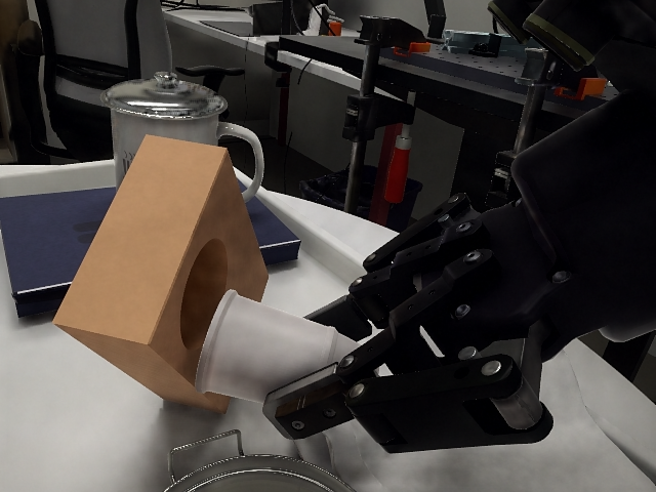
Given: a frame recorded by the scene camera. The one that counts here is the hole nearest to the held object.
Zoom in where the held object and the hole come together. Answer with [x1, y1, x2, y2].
[60, 132, 420, 492]
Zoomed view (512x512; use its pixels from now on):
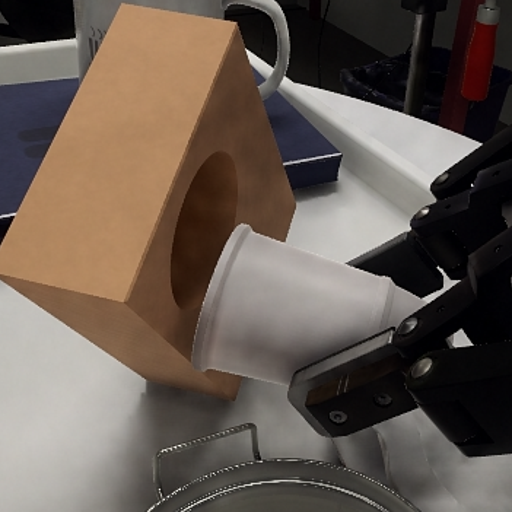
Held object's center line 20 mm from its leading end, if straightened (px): (281, 308)
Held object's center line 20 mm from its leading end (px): (281, 313)
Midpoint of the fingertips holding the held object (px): (319, 355)
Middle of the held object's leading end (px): (219, 295)
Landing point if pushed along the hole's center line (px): (197, 290)
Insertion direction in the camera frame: [-0.97, -0.18, 0.14]
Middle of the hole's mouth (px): (207, 230)
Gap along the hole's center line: 0.70 cm
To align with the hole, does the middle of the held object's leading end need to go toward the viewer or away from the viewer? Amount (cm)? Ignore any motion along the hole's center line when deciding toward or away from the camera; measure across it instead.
0.50 cm toward
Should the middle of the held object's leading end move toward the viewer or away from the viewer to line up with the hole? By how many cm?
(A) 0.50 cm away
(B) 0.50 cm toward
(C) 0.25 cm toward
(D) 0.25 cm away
B
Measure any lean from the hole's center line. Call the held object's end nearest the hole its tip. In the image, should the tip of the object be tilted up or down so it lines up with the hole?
down
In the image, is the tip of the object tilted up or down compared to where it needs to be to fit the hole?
up
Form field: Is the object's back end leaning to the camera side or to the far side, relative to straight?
The back end leans 9° to the far side.
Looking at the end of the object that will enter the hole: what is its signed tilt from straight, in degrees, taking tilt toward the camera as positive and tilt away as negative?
9°
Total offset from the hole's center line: 1.89 cm
